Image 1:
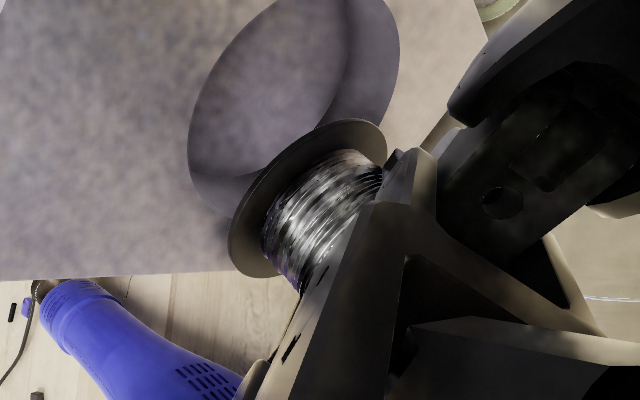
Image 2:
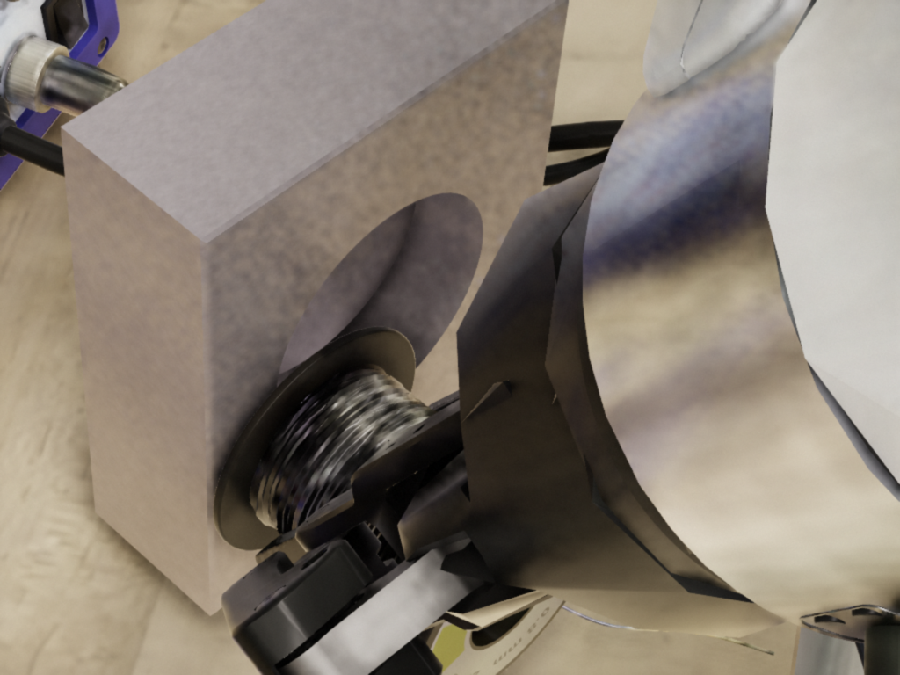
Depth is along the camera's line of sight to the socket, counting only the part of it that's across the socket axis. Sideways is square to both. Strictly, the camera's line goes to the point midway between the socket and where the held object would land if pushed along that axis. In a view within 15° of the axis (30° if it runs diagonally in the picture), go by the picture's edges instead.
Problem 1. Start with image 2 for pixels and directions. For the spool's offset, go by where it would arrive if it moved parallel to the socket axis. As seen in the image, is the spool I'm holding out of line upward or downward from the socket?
downward
